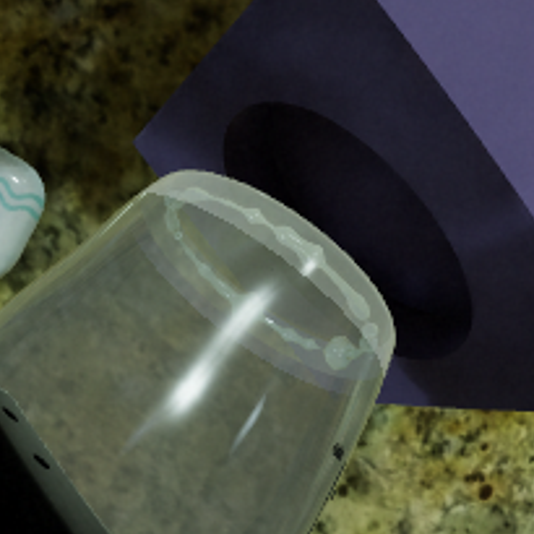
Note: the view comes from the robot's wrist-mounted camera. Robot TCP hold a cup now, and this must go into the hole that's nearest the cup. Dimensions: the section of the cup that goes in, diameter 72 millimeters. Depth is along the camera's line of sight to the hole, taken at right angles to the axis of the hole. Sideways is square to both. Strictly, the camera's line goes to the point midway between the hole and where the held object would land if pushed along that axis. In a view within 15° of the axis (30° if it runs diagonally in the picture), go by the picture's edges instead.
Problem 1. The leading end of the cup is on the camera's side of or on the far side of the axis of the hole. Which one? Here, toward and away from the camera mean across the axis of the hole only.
Far side
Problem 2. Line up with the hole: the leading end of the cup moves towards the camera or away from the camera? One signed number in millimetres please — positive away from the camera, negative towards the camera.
-11.7
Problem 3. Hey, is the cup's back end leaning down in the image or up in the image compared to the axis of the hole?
Down
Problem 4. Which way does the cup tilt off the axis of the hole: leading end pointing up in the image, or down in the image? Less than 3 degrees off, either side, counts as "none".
Up
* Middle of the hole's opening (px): [336, 241]
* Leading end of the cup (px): [277, 264]
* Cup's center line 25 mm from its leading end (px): [214, 347]
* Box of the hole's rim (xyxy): [222, 102, 472, 360]
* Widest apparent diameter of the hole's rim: 322 px
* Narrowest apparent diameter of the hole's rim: 153 px
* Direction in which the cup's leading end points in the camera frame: [0.58, -0.67, 0.47]
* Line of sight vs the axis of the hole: 63 degrees
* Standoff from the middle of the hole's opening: 9.6 mm
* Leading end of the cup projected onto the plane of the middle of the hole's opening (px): [305, 240]
